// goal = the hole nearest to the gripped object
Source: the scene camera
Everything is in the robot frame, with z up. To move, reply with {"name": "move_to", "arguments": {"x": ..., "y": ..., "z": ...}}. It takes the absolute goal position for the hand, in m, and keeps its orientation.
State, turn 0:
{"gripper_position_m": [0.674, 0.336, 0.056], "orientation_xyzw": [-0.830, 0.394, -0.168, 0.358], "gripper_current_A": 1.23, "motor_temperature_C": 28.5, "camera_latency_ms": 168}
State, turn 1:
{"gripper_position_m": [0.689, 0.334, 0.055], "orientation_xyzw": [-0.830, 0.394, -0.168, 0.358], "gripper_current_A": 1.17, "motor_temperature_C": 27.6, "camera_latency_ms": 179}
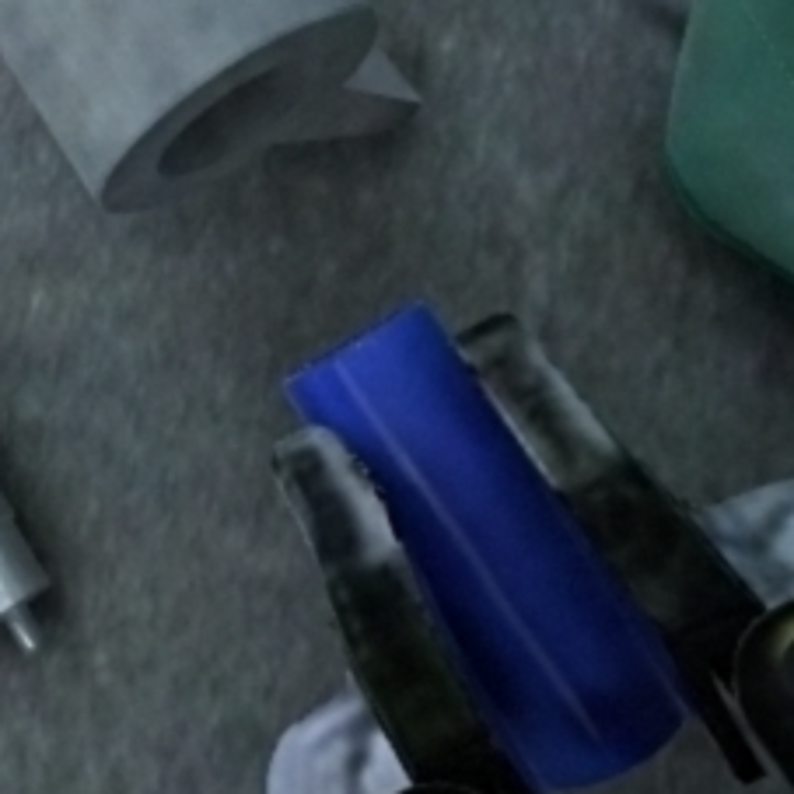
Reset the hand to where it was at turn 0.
{"name": "move_to", "arguments": {"x": 0.674, "y": 0.336, "z": 0.056}}

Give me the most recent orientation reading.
[-0.830, 0.394, -0.168, 0.358]
